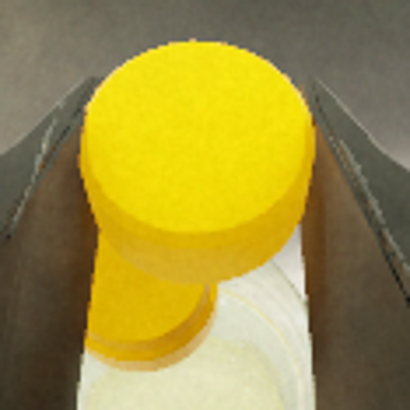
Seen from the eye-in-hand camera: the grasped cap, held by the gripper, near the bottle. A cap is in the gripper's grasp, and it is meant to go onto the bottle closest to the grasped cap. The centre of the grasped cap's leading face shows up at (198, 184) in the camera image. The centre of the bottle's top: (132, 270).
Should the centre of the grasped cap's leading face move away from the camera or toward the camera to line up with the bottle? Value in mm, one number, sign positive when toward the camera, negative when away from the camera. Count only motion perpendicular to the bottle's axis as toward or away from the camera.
1
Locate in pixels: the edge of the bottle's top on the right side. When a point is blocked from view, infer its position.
(206, 257)
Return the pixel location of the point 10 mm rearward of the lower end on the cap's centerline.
(196, 152)
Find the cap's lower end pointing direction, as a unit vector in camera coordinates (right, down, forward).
[0.02, 0.57, 0.82]
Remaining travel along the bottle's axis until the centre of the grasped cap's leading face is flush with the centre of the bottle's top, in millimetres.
31 mm
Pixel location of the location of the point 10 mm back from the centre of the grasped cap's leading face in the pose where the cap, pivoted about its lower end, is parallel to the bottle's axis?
(195, 154)
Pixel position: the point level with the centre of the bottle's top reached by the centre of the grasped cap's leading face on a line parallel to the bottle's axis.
(203, 254)
